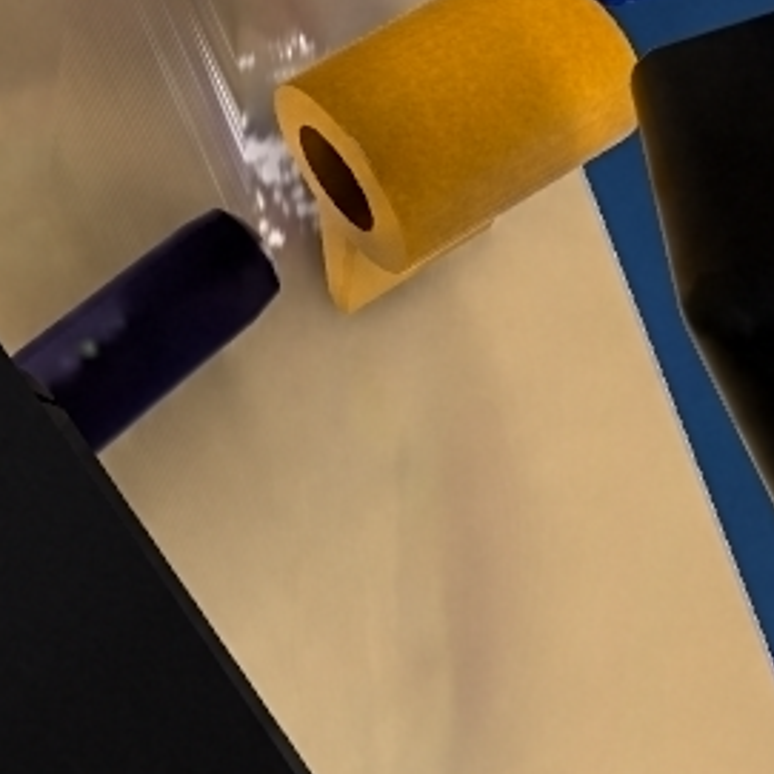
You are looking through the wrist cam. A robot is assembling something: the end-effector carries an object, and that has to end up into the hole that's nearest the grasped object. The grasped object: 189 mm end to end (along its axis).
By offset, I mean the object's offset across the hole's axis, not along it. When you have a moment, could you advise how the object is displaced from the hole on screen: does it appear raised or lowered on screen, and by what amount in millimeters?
Lowered, 3 mm

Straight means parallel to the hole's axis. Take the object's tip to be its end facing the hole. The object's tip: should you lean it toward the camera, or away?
toward

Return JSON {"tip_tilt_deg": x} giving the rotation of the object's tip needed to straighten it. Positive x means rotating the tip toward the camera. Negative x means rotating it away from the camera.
{"tip_tilt_deg": 8}

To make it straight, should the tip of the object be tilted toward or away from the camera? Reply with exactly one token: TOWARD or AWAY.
TOWARD

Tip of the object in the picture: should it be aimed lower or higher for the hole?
lower

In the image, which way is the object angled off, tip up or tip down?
Tip up

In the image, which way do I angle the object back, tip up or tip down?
Tip down
